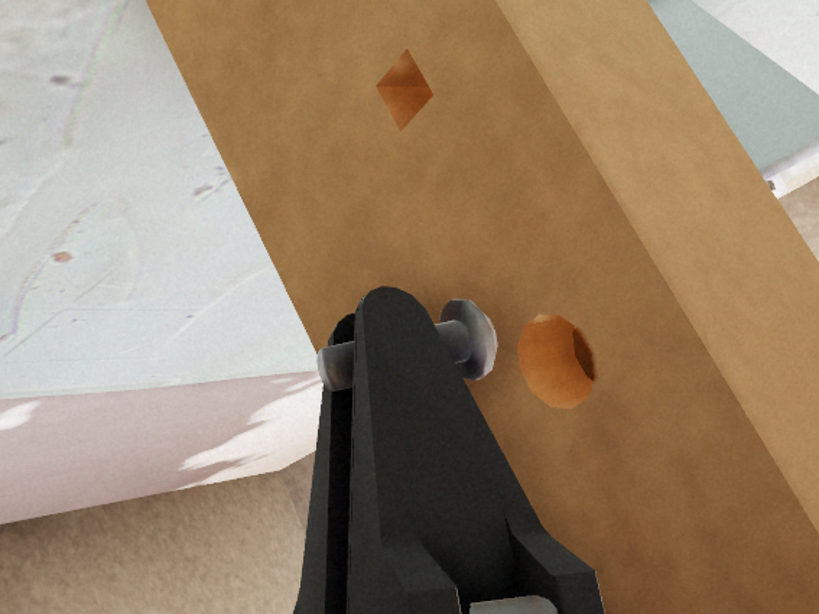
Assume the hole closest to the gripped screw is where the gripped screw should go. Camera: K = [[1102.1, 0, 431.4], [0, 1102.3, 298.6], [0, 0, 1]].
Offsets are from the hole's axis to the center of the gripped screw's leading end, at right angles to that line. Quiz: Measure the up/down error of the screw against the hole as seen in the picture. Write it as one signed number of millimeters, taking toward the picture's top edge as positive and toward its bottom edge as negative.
+5 mm

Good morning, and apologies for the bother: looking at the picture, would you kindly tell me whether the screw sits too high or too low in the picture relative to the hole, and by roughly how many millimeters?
Too high, by 5 mm

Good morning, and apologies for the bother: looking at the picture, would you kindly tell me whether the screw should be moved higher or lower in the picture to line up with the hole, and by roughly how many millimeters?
Lower, by 5 mm

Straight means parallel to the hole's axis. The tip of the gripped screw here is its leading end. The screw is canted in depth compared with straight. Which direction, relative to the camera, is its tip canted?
Toward the camera

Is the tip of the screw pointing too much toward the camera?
Yes

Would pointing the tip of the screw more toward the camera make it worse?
Yes
